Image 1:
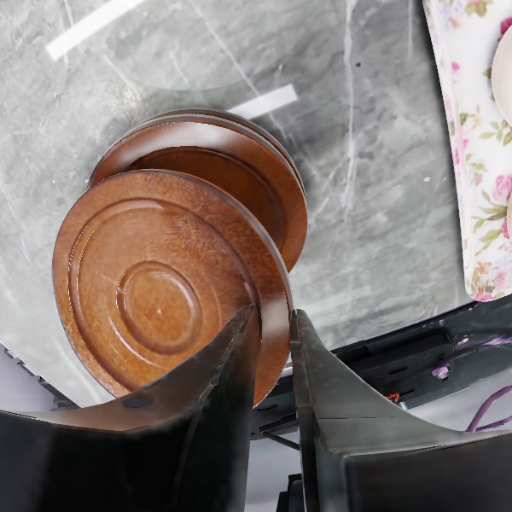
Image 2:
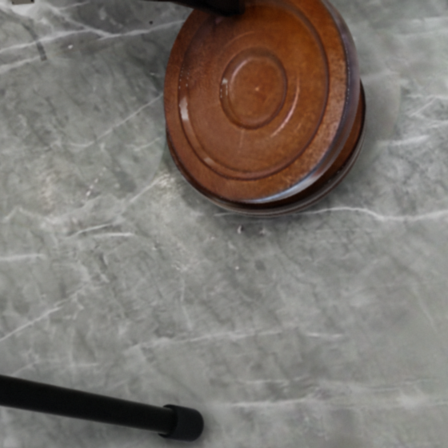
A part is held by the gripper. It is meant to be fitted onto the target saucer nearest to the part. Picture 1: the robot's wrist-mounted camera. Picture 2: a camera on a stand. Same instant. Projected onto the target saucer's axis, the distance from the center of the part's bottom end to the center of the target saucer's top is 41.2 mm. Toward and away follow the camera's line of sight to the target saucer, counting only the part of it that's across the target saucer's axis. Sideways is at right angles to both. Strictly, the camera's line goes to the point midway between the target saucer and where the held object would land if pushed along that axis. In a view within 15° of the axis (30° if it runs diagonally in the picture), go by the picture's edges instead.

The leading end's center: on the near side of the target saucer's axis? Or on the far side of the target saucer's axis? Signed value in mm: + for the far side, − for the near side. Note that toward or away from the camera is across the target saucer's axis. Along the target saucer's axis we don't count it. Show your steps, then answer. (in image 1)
Image 1: leading end at [165, 302], target saucer at [192, 230]
Image 2: leading end at [262, 91], target saucer at [262, 112]
Let g be the gap along the axis, d the offset away from image 1's camera, and s the offset to the right in image 1
s ≈ -4.8 mm
In image 1 it looks 32.4 mm out along the axis: 0.6 g + 0.8 d + 0.02 s = 32.4
In image 2 it looks 9.8 mm out along the axis: 0.45 g - 0.58 d + 0.68 s = 9.8
Solving: g = 41.4 mm, d = 9.6 mm
Answer: 9.6
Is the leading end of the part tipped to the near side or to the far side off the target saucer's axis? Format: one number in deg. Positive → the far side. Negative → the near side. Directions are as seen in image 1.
19
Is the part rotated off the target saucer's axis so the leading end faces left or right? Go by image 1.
Right
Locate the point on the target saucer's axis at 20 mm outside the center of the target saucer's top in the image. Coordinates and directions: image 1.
[186, 256]
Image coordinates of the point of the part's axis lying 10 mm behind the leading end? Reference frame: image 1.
[154, 311]
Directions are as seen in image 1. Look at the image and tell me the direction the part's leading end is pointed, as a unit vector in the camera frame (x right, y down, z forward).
[0.21, -0.19, 0.96]
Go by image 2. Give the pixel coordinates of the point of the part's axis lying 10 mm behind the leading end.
[250, 89]
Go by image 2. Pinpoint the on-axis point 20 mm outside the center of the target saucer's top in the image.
[255, 97]
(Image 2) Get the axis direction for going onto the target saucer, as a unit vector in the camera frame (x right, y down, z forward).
[0.23, 0.29, 0.93]
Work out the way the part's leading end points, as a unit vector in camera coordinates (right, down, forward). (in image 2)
[0.60, -0.03, 0.80]
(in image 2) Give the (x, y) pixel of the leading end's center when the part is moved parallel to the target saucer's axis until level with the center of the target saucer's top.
[276, 124]
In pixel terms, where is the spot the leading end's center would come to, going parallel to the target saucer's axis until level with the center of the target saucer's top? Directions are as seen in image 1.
[179, 243]
